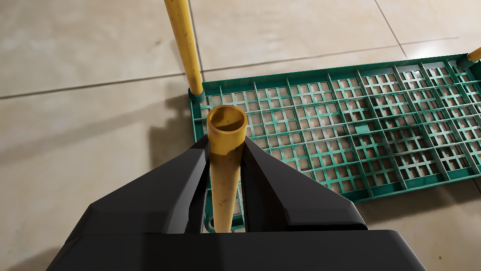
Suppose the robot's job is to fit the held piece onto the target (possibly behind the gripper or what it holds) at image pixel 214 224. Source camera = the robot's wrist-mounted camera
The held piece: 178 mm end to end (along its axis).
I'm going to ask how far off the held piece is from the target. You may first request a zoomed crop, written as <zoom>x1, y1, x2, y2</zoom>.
<zoom>190, 170, 290, 270</zoom>
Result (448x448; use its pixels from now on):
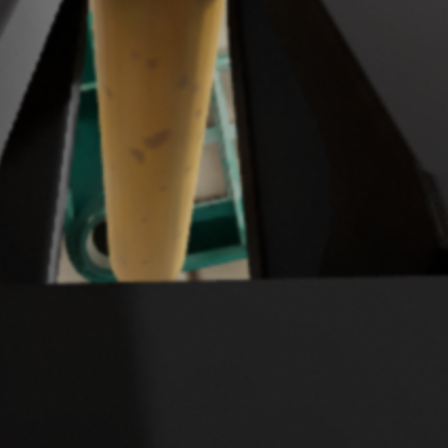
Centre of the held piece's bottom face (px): [147, 252]
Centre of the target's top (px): [109, 244]
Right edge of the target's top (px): [138, 243]
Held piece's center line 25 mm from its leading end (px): [148, 222]
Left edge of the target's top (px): [79, 244]
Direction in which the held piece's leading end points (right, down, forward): [-0.08, 0.64, 0.76]
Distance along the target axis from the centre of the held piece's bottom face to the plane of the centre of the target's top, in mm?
Unclear from nearly end-on: about 0 to 26 mm. A side view would help.
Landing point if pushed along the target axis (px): [147, 248]
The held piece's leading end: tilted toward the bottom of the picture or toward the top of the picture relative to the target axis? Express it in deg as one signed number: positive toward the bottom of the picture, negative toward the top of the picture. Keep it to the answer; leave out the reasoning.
22
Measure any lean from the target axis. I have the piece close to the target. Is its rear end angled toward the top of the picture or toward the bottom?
Top
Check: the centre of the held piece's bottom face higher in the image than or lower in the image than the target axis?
Lower
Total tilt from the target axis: 22°
